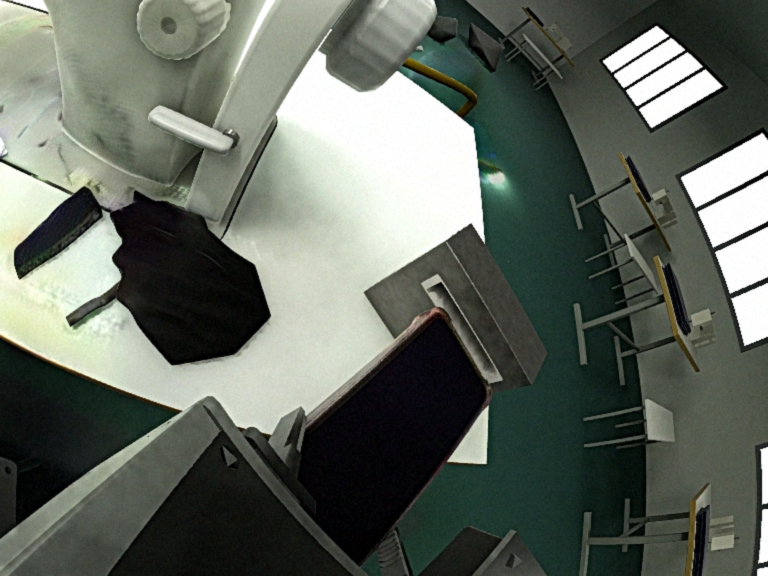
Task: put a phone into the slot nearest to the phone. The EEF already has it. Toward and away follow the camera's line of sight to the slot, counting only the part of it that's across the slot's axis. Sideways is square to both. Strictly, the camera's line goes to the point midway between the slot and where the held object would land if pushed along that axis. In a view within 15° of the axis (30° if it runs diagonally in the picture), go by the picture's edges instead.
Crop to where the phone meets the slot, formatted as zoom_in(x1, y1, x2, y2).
zoom_in(210, 230, 540, 560)
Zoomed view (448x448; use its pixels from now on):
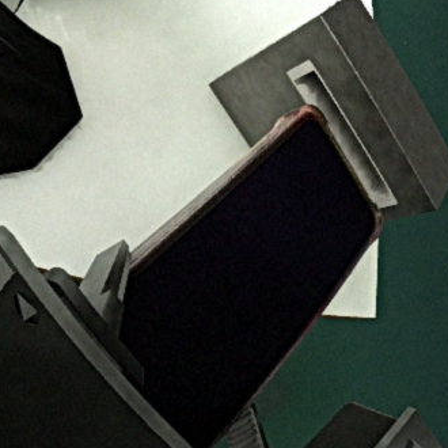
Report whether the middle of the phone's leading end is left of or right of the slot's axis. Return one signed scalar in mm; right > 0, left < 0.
+8.7
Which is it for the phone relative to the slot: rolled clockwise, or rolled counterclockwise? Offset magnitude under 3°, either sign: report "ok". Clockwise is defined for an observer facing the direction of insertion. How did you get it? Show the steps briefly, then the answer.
Across its leading end, its midline runs from [309, 109] to [373, 216]
Matched to the slot, that would run from [308, 109] to [375, 216]
So it's rolled about 1° clockwise
So: ok
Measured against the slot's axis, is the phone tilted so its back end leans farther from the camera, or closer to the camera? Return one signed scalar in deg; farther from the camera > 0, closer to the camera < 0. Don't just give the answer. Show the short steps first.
If it were straight, the phone would be seen about 45° from end-on
It's seen about 45° from end-on
Its back end leans 45 - 45 = 0°
So: 0
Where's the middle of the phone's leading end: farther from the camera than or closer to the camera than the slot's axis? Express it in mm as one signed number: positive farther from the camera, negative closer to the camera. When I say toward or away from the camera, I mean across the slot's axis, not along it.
+2.0
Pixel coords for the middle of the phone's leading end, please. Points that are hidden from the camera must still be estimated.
[343, 165]
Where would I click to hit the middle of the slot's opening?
[344, 139]
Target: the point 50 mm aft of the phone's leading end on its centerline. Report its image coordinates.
[293, 223]
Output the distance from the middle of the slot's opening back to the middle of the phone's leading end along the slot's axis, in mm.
13.8 mm
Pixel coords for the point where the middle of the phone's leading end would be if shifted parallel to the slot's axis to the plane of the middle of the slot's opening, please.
[354, 151]
